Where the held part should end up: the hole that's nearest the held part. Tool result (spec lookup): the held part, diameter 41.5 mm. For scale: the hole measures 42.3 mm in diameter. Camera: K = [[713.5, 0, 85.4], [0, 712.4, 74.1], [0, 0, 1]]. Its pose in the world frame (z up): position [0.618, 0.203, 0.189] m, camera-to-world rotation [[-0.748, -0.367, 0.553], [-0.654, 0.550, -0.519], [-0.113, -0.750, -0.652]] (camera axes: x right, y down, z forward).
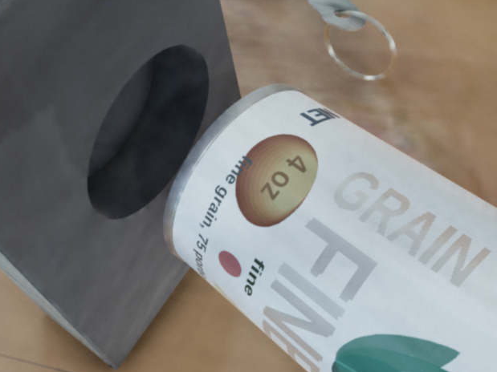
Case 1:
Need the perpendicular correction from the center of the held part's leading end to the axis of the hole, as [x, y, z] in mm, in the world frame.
[0.0, 0.5, -1.7]
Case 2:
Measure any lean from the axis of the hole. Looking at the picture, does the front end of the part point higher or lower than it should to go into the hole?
higher
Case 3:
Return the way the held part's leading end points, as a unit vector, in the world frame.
[0.98, -0.19, -0.01]
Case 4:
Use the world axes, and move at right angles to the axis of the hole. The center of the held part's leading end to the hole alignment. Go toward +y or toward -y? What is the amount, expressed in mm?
+y, 0.5 mm
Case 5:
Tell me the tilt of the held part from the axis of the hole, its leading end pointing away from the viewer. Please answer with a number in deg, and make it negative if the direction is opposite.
6.0
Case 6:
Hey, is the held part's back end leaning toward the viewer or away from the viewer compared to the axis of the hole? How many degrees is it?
Toward, 6.0°
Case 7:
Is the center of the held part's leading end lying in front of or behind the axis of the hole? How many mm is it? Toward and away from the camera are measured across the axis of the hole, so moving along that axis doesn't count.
In front, 1.1 mm
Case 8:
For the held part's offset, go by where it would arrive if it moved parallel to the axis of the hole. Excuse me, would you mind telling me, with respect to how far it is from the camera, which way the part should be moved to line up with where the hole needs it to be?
Farther from the camera
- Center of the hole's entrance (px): (152, 134)
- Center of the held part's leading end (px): (237, 172)
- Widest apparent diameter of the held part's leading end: 206 px
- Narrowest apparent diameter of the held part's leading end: 94 px
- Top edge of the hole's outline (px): (198, 50)
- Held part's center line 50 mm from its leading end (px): (475, 347)
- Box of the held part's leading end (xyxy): [161, 82, 305, 257]
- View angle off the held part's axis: 63.8°
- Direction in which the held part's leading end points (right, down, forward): [-0.61, -0.46, 0.65]
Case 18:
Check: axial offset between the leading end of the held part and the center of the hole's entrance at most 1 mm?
No
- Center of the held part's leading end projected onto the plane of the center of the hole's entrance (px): (153, 127)
